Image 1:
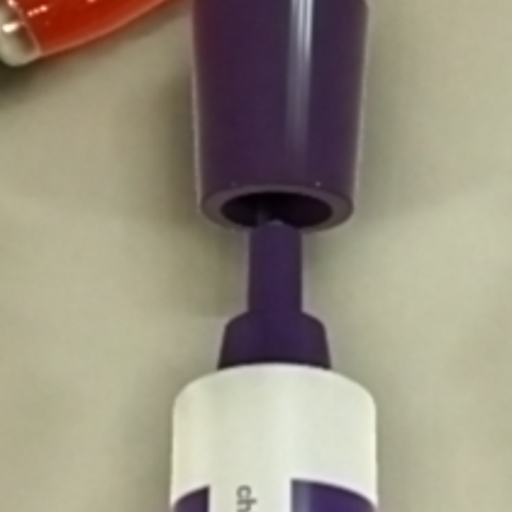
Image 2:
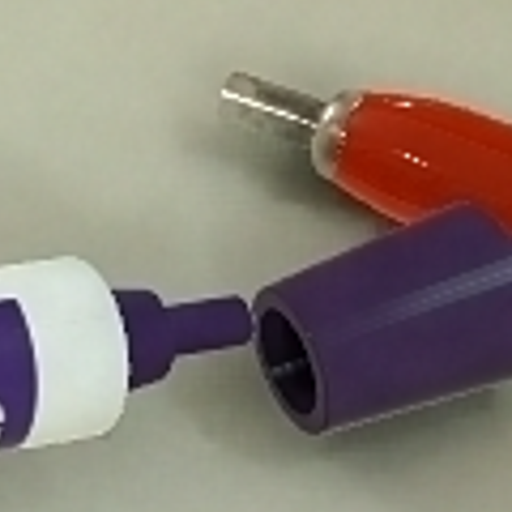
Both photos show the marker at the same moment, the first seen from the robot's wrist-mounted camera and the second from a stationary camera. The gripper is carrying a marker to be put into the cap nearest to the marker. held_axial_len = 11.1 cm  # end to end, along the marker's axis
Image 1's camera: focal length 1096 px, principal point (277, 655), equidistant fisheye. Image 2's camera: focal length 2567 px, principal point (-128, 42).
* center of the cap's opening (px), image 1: (276, 211)
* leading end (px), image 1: (275, 220)
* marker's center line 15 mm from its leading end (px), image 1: (274, 363)
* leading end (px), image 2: (255, 317)
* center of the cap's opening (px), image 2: (287, 362)
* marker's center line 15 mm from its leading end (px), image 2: (122, 339)
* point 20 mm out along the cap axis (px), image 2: (107, 426)
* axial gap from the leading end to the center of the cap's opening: 4 mm
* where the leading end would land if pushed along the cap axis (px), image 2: (290, 305)
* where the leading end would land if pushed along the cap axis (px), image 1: (276, 182)
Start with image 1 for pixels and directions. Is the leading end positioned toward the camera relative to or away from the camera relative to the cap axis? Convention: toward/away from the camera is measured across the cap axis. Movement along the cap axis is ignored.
toward
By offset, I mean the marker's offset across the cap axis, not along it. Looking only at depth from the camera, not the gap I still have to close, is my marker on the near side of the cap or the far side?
It's on the near side.
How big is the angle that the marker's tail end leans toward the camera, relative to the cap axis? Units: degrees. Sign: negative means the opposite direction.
14
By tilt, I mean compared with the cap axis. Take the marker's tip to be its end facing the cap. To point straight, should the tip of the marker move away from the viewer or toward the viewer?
toward
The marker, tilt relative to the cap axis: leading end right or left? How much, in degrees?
left, 1°
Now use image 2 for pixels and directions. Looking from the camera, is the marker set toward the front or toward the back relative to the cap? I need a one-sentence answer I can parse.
It is set toward the front.
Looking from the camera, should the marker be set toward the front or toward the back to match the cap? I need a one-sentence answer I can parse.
It should be set toward the back.
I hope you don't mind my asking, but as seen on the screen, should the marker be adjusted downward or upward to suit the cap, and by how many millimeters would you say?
Downward, 5 mm
